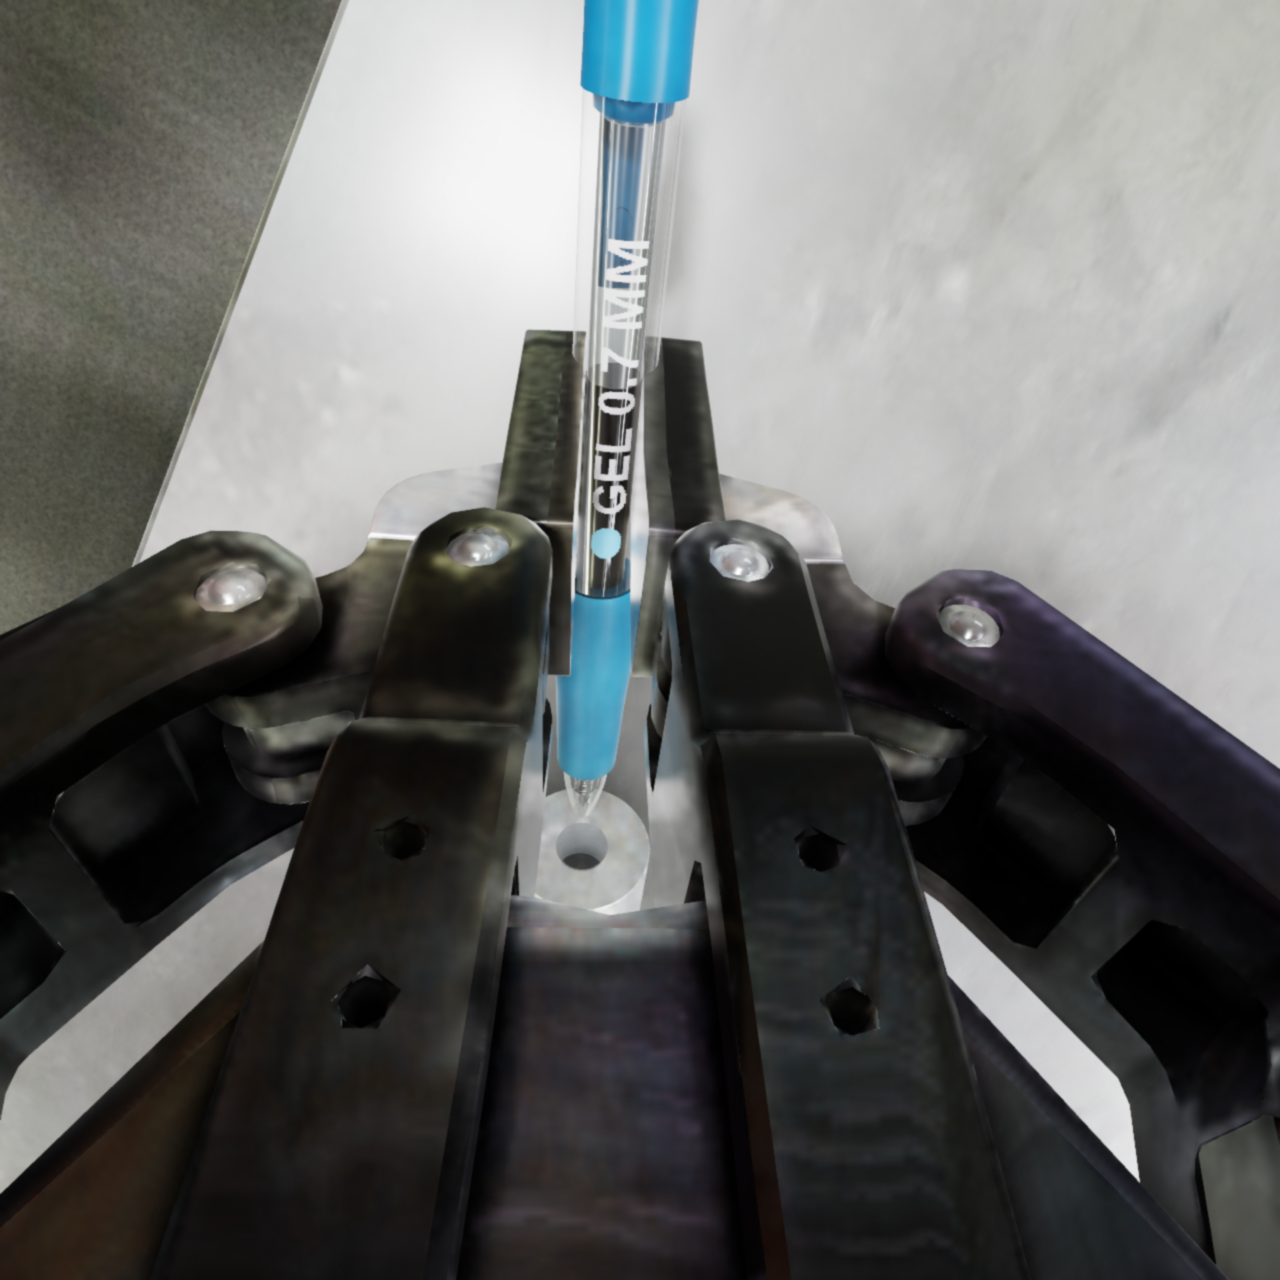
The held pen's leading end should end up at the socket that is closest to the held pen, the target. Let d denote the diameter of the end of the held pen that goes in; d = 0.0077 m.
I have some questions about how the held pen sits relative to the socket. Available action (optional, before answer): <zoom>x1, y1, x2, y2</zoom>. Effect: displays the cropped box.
<zoom>440, 630, 690, 880</zoom>
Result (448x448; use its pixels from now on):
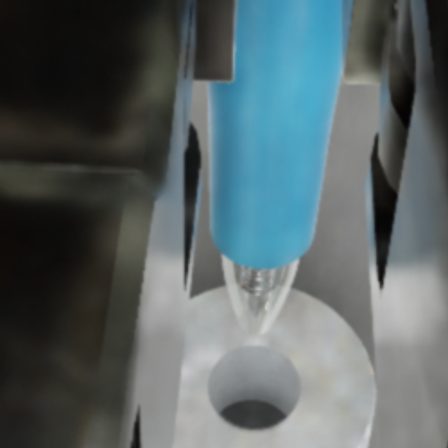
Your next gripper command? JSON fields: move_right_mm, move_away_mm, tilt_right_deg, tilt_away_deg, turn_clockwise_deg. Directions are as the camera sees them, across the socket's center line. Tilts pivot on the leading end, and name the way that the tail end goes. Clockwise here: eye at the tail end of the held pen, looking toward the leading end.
{"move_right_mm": 0.2, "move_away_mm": -2.5, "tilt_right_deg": -1, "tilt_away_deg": -7, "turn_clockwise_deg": 0}
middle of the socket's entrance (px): x=254, y=386
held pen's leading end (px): x=255, y=320
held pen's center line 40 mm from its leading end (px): x=276, y=32
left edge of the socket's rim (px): x=207, y=384
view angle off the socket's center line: 27°
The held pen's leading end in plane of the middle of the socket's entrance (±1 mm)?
no
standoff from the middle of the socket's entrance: 9 mm
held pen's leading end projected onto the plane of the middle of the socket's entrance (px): x=253, y=364
